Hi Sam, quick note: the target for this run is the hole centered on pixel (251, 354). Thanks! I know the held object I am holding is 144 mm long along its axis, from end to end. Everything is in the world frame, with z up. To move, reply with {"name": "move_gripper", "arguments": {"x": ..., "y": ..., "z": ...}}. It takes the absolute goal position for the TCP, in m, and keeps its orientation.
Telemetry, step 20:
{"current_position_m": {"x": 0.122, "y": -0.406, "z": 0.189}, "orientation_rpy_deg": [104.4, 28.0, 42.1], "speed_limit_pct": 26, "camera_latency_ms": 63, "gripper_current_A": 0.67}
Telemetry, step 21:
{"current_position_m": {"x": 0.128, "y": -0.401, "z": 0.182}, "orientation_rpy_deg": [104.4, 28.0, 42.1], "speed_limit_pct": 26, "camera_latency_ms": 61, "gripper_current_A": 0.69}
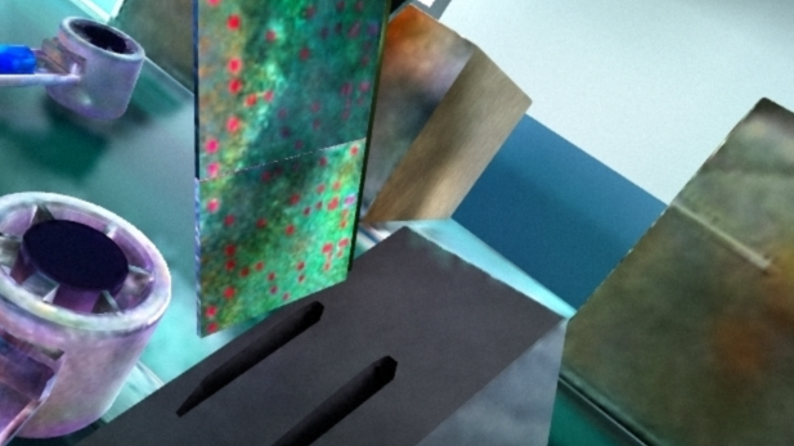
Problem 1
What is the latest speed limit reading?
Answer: 26%
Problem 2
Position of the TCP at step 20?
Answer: {"x": 0.122, "y": -0.406, "z": 0.189}
